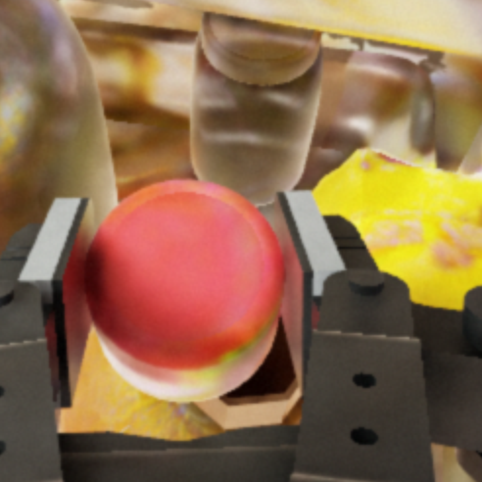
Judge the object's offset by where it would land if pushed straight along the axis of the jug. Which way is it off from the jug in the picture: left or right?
Left
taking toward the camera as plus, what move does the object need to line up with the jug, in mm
+1 mm
